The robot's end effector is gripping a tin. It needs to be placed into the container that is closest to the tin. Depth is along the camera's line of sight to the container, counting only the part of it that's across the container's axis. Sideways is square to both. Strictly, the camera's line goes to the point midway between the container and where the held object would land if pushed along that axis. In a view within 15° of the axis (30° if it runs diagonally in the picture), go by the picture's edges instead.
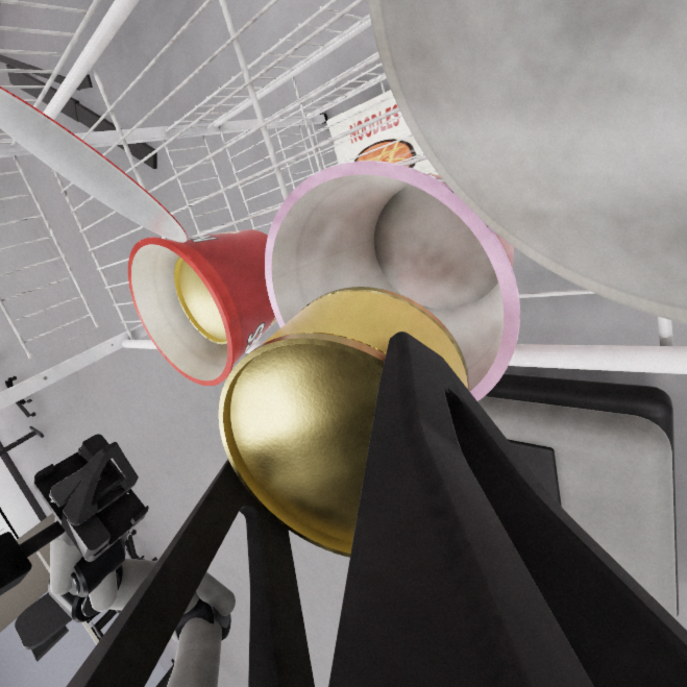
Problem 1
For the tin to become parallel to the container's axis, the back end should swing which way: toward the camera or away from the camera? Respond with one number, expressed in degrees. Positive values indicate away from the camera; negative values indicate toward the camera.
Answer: 14

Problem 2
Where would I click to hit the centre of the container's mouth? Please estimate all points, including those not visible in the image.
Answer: [365, 303]

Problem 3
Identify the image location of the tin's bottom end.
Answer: [367, 375]

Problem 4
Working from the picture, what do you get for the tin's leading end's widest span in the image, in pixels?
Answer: 194 px

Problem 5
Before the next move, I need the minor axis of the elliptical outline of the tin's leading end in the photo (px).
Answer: 158 px

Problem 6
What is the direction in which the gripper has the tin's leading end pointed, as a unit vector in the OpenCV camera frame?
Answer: [0.40, -0.31, 0.86]

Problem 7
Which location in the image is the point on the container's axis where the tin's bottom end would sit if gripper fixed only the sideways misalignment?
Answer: [345, 320]

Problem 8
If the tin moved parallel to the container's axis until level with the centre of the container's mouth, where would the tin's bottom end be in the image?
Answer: [385, 355]
